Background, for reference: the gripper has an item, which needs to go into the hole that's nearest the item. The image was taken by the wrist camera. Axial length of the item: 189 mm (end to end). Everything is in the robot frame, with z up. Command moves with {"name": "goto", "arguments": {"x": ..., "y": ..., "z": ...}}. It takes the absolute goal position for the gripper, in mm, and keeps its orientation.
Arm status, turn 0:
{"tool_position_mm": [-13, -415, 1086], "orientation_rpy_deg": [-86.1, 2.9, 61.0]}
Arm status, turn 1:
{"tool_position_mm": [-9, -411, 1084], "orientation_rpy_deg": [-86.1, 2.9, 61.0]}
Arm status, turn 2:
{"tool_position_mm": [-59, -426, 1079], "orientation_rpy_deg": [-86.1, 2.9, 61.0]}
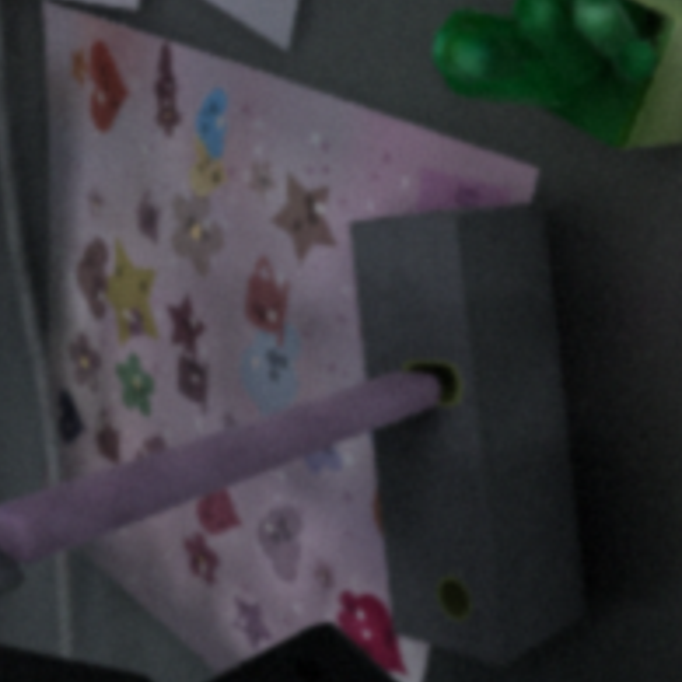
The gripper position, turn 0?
[-13, -415, 1086]

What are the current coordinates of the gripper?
[-59, -426, 1079]

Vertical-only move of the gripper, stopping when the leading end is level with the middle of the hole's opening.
{"name": "goto", "arguments": {"x": -59, "y": -426, "z": 1077}}

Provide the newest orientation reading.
[-86.1, 2.9, 61.0]
